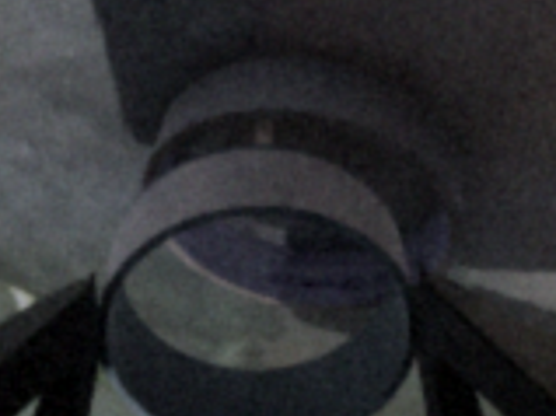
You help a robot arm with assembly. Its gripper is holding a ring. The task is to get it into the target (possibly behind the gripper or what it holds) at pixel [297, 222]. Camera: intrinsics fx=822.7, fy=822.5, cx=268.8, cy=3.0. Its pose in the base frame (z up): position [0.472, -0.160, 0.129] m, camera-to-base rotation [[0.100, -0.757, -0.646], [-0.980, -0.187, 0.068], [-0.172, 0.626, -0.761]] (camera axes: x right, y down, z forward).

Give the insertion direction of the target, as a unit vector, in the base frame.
[0.00, 0.00, -1.00]
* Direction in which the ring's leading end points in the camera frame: [-0.03, -0.39, 0.92]
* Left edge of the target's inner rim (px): [152, 192]
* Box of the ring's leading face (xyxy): [111, 144, 401, 374]
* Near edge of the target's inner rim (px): [318, 123]
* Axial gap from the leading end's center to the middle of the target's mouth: 17 mm
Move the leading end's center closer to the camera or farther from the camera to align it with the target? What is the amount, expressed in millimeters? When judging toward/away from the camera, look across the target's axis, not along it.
Farther, 5 mm
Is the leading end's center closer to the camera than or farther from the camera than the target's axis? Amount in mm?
Closer, 5 mm
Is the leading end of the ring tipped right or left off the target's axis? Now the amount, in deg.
Left, 9°
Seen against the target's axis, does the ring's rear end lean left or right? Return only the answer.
Right
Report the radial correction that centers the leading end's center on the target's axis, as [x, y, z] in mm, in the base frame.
[-5.2, -6.8, 0.0]
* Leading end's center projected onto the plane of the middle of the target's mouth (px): [270, 202]
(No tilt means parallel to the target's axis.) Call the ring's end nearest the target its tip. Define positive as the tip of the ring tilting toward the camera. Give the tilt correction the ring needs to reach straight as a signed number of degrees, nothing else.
18
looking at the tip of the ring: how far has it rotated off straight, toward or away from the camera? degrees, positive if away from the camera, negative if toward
+18°
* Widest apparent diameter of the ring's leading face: 290 px
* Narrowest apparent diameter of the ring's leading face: 230 px
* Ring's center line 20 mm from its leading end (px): [258, 340]
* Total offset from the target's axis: 9 mm
